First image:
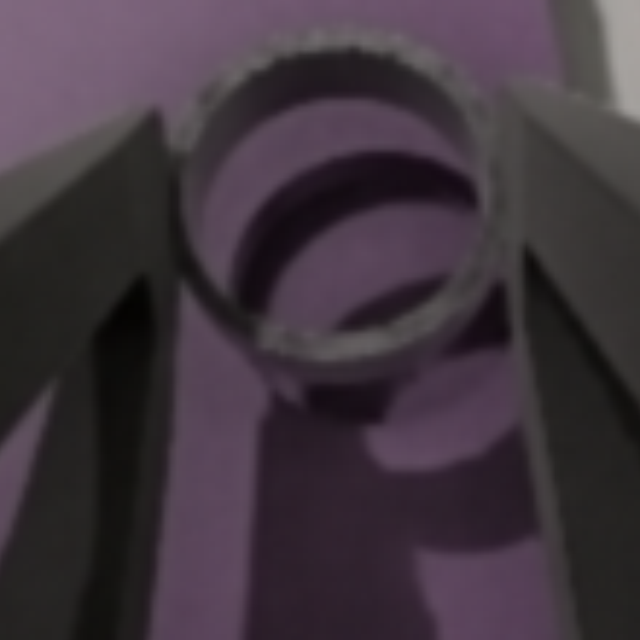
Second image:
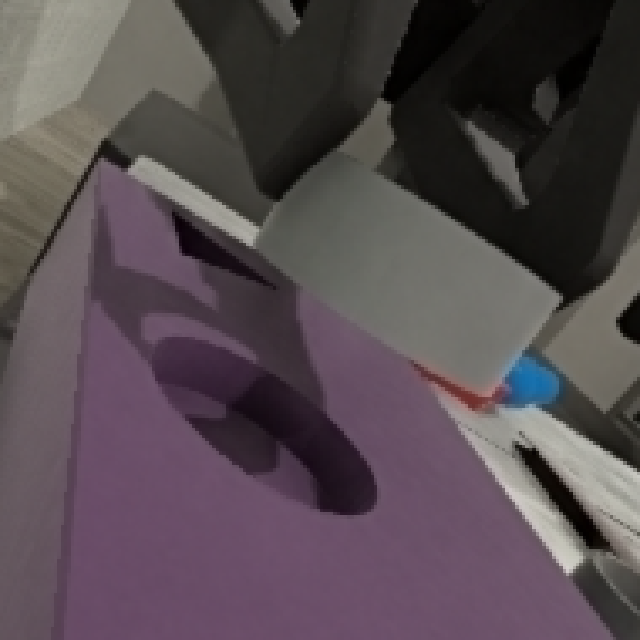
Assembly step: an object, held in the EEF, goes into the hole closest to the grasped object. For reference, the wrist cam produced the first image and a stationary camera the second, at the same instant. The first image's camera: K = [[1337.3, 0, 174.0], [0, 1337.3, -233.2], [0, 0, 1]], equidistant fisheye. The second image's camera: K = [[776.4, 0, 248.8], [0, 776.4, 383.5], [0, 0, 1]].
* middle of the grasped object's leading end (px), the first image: (341, 226)
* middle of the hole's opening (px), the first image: (376, 283)
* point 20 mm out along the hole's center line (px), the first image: (366, 201)
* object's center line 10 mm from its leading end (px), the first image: (334, 190)
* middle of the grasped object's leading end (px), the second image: (370, 316)
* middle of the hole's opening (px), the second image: (267, 418)
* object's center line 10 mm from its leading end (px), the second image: (429, 228)
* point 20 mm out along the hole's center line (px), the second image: (383, 259)
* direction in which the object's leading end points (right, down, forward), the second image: [-0.53, 0.82, 0.24]
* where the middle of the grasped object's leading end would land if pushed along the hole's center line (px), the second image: (286, 429)
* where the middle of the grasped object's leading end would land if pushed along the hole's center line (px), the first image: (350, 283)
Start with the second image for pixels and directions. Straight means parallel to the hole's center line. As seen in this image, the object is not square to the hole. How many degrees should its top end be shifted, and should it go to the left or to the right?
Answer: 3 degrees, to the right
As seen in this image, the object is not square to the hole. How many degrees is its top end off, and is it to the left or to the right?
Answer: 3 degrees, to the left
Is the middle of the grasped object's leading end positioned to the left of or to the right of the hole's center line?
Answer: right
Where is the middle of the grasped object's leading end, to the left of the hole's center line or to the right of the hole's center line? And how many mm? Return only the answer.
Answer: right, 2.2 mm
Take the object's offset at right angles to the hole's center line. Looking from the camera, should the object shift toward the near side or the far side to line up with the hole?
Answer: Near side
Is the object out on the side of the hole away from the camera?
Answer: Yes
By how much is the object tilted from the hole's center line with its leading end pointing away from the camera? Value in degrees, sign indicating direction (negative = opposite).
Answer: -5
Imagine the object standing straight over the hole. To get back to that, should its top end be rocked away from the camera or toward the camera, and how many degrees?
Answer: Toward the camera, 5 degrees.
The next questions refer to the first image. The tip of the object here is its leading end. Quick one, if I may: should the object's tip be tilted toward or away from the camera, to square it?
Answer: Toward
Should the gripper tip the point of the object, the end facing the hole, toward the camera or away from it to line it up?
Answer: Toward the camera
